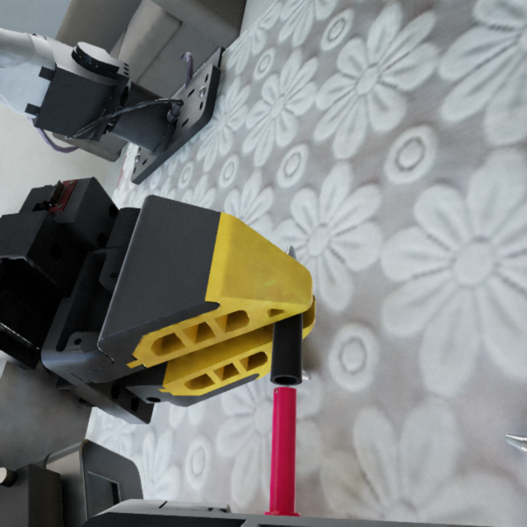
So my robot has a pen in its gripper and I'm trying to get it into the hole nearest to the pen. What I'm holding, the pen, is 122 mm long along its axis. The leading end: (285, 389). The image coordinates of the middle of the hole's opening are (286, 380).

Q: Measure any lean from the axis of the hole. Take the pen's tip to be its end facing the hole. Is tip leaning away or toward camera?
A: toward
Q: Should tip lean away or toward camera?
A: away
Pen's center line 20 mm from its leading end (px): (283, 456)
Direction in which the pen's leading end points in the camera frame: [0.05, -0.89, 0.46]
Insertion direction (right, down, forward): [0.06, -0.82, 0.57]
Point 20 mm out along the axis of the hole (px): (283, 444)
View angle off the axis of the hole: 70.2°
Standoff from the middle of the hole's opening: 3.1 mm
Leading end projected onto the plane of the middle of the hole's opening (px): (285, 380)
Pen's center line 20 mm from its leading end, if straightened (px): (282, 455)
